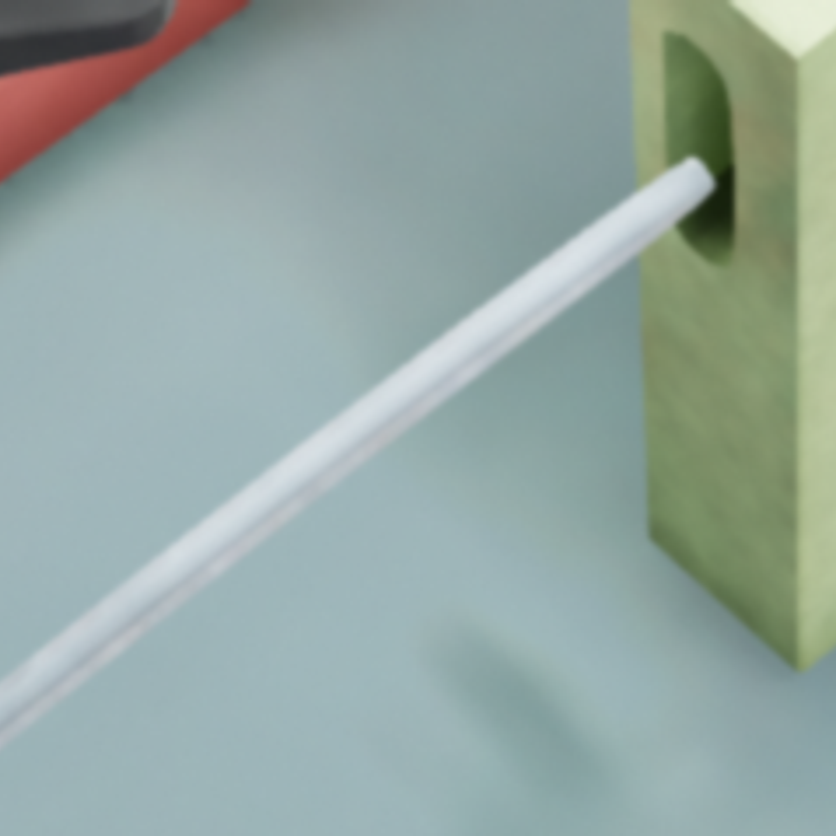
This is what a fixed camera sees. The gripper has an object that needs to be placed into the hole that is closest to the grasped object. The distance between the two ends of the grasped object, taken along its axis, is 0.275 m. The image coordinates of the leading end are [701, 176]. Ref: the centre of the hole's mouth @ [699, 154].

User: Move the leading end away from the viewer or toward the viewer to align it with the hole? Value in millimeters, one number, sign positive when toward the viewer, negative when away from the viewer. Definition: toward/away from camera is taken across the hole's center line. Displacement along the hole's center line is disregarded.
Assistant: -3.1
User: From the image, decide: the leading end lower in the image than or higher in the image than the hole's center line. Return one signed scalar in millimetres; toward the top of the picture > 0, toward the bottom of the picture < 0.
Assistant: -1.2
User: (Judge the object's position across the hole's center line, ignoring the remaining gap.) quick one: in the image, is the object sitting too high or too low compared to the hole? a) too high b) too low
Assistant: b
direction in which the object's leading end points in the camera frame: [0.73, -0.59, 0.35]
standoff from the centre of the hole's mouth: 2.2 mm
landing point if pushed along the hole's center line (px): [725, 157]
